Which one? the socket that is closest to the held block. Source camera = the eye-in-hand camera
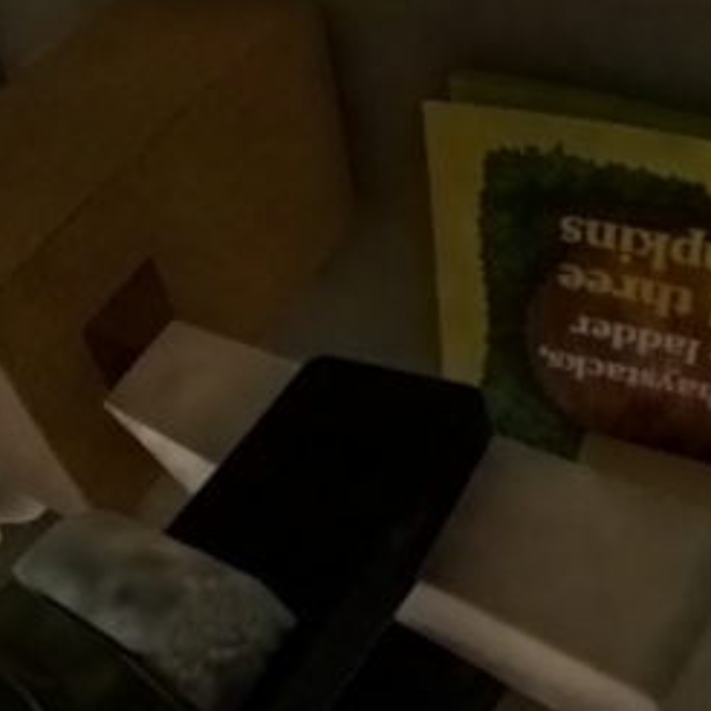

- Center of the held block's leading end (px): (186, 414)
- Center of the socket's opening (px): (144, 354)
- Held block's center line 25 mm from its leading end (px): (308, 474)
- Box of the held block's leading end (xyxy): [99, 316, 262, 503]
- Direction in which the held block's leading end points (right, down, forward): [-0.65, -0.26, 0.71]
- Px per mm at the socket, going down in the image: 7.0
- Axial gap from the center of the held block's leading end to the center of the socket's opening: 10.7 mm
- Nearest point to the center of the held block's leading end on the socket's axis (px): (203, 375)
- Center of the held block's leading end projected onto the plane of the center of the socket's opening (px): (128, 391)
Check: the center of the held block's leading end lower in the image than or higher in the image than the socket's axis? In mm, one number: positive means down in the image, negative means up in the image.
5.8
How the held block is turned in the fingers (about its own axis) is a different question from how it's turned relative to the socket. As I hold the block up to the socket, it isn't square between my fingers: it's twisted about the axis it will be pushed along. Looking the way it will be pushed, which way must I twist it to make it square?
Clockwise
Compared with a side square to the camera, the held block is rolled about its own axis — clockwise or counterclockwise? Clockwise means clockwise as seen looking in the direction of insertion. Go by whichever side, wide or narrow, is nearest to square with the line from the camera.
Clockwise
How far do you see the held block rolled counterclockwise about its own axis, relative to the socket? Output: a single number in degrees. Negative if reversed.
8.1
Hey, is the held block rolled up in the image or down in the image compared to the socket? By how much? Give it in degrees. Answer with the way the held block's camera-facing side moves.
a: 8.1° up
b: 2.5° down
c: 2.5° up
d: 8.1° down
d
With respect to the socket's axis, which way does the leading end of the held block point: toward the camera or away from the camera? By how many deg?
Away, 18.8°
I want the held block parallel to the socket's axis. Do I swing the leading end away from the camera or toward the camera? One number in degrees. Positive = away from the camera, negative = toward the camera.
-18.8
